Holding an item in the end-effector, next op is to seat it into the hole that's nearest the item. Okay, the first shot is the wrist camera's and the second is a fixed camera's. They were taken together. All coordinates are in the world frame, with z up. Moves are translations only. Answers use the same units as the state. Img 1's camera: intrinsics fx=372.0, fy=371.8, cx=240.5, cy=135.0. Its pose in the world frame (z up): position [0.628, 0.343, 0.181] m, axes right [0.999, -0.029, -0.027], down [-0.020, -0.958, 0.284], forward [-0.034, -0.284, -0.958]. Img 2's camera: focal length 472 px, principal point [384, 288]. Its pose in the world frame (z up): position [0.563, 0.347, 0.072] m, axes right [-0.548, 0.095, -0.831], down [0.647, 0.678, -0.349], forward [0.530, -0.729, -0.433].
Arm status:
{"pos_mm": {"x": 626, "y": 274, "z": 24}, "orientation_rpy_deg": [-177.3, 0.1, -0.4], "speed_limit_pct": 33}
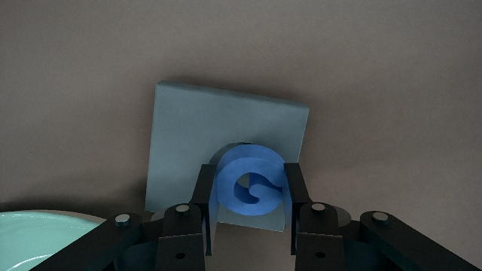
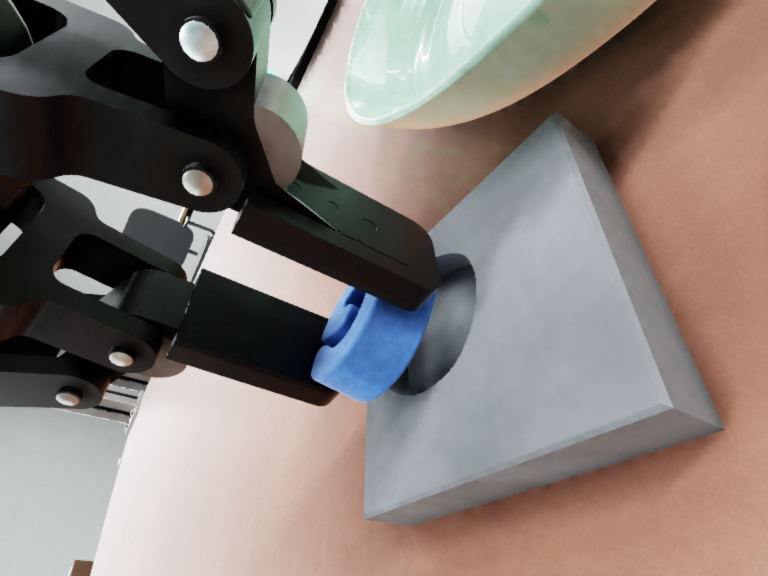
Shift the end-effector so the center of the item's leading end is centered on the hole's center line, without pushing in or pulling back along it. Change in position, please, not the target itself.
{"x": -4, "y": -4, "z": 0}
